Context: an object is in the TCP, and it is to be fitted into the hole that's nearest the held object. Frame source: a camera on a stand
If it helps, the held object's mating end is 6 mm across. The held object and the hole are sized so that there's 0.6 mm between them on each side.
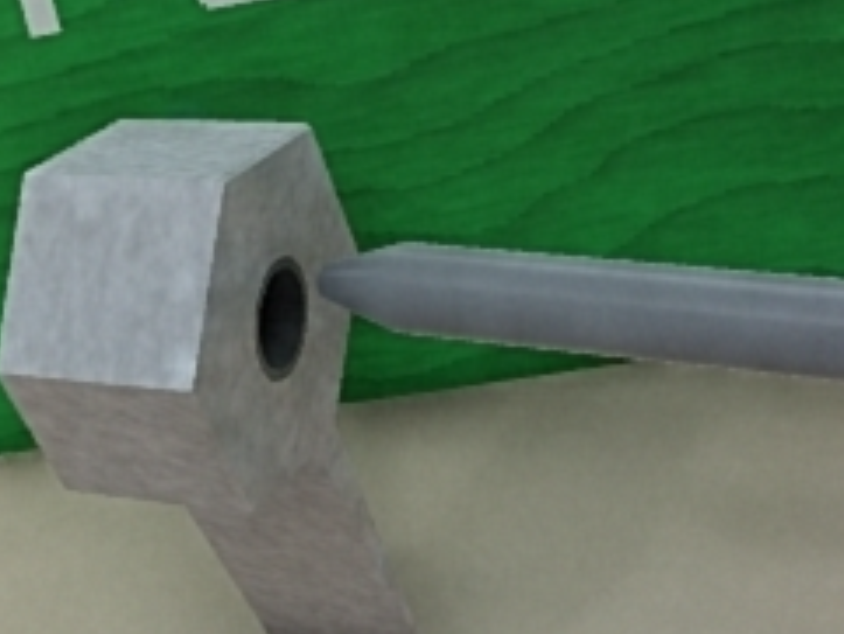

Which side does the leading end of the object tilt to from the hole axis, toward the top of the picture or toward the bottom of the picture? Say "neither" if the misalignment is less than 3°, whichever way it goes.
neither
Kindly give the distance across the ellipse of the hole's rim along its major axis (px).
104
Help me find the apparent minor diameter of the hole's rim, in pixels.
44
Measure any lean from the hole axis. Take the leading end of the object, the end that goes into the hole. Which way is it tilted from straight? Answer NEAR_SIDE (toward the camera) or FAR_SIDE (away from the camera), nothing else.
FAR_SIDE
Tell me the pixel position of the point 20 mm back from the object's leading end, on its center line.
[604, 307]
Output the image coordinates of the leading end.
[321, 279]
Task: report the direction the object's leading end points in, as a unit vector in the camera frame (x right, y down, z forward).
[-0.82, -0.17, 0.54]
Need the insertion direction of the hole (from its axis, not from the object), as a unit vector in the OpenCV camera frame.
[-0.85, -0.14, 0.51]
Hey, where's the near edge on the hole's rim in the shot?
[259, 318]
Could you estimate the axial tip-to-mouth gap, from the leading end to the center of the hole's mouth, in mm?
3
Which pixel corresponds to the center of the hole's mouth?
[281, 319]
